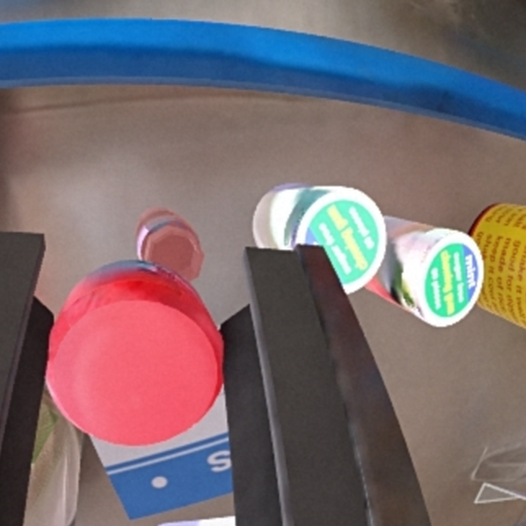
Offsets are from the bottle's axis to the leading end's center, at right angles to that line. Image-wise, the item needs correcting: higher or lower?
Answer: Lower
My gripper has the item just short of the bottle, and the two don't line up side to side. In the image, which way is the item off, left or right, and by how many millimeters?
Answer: Left, 17.9 mm
